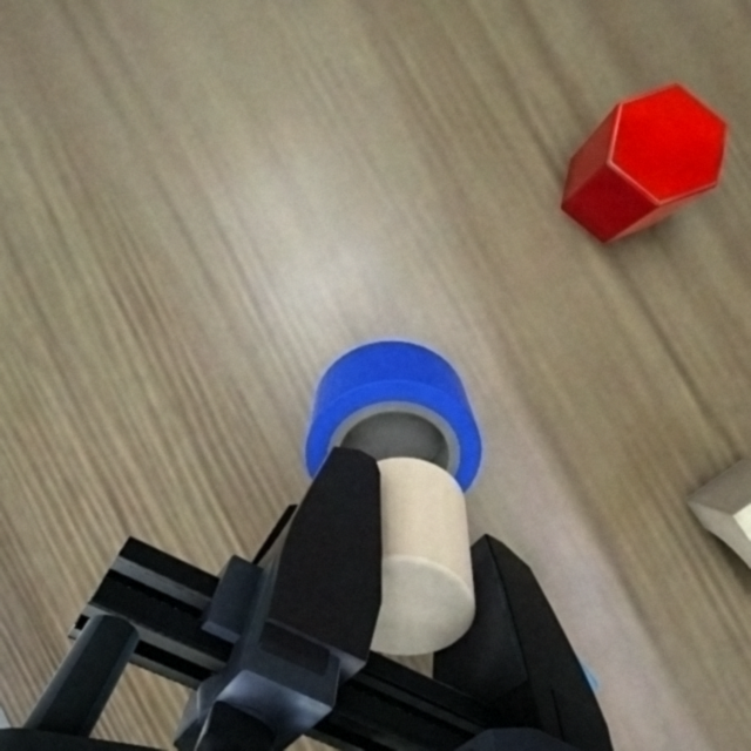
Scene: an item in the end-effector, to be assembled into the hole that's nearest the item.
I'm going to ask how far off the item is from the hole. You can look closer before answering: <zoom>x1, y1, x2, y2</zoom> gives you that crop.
<zoom>250, 290, 580, 620</zoom>
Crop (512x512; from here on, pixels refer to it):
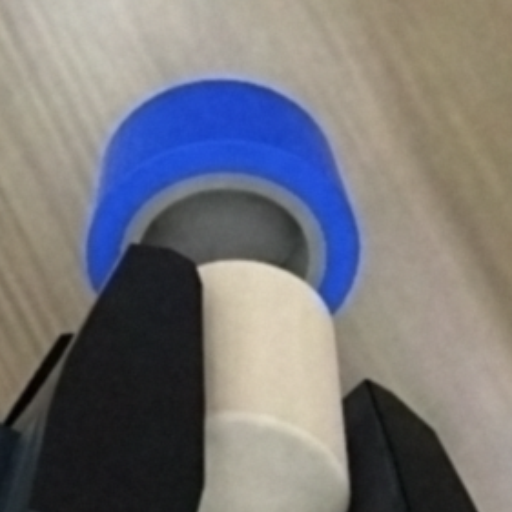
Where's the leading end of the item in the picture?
(239, 331)
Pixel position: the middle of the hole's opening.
(223, 262)
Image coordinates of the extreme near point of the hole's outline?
(216, 188)
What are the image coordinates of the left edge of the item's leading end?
(147, 332)
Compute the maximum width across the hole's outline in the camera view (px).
172
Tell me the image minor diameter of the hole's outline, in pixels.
139
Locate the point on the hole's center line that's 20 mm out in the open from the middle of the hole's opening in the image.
(228, 337)
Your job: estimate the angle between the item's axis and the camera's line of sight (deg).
43
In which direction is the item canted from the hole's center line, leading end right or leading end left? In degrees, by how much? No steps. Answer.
5 degrees right
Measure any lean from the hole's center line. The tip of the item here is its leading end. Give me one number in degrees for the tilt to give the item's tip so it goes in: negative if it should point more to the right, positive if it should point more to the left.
+5°
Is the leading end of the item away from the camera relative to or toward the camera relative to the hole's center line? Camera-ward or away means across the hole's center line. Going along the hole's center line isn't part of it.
toward
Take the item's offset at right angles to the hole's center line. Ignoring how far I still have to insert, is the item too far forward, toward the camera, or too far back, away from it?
It's too far forward.
